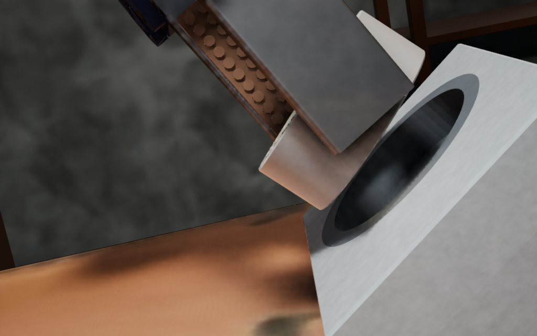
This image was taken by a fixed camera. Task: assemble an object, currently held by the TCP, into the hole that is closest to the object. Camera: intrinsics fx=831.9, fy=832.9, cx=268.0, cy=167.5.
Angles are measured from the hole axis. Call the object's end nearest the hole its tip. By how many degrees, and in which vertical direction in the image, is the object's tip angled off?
8° up
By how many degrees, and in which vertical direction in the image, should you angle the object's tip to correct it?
8° down
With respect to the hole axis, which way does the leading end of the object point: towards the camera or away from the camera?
Towards
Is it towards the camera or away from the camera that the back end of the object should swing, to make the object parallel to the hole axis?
Towards
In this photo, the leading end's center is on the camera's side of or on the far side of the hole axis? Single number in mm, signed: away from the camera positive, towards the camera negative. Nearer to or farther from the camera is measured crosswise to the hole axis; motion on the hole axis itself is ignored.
-6.8
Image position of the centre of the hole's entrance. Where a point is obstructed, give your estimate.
[396, 159]
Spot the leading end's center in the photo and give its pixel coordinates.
[371, 131]
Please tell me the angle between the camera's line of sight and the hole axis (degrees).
76°
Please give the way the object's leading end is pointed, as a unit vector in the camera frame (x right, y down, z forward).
[0.84, 0.54, 0.03]
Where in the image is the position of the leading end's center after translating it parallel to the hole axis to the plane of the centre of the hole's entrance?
[404, 160]
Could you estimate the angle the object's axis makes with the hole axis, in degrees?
10°
